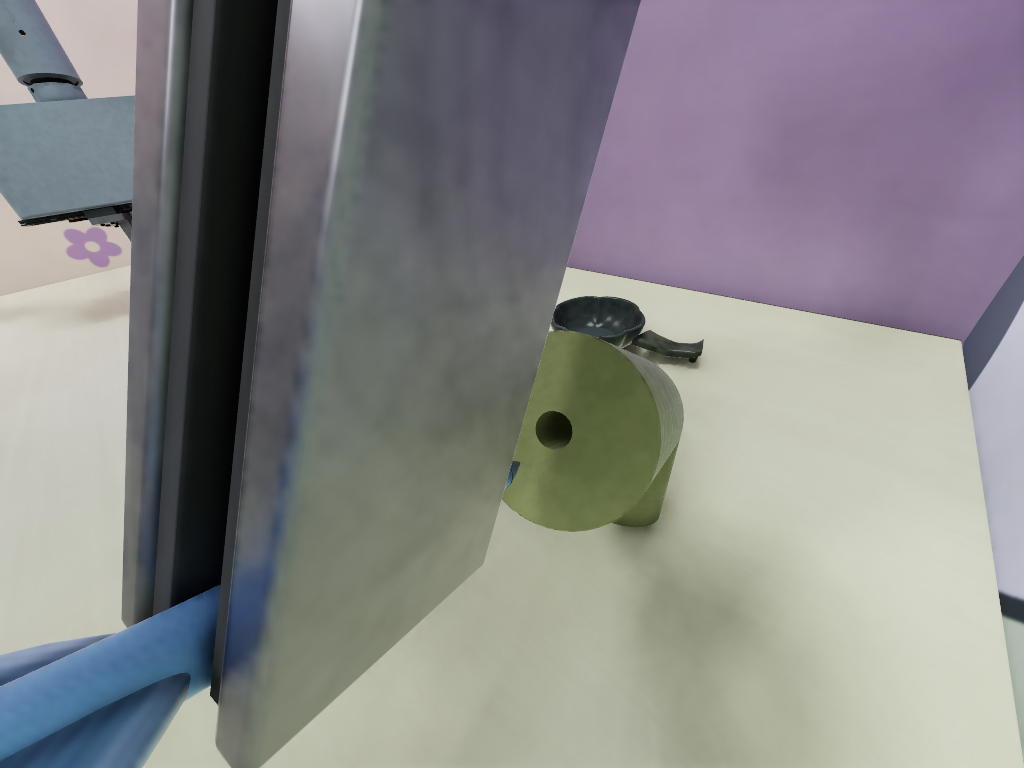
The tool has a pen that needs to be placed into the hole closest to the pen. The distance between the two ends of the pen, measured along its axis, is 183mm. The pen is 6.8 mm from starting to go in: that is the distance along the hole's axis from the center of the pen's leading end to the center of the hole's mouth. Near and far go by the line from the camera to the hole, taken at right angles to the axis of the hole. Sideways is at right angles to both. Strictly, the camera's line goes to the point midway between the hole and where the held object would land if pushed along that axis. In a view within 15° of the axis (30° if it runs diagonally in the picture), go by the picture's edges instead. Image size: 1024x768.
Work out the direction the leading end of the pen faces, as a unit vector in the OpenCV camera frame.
[0.44, -0.05, 0.89]
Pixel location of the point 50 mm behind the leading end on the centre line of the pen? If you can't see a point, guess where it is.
(299, 591)
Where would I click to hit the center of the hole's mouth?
(553, 430)
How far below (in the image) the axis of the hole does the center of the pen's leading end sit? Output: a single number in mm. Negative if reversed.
4.5
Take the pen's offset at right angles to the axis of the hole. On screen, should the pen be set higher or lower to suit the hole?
higher
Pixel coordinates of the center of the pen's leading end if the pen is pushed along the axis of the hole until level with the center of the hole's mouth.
(532, 457)
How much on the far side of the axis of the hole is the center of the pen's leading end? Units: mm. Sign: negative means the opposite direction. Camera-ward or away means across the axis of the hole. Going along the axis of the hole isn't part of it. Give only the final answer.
7.3
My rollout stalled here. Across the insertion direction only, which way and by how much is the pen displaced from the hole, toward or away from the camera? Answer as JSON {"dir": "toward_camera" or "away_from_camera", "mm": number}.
{"dir": "away_from_camera", "mm": 7.3}
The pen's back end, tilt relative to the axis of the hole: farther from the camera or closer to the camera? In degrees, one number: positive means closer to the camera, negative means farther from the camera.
1
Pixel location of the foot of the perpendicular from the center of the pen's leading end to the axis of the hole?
(541, 433)
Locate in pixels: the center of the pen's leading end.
(519, 462)
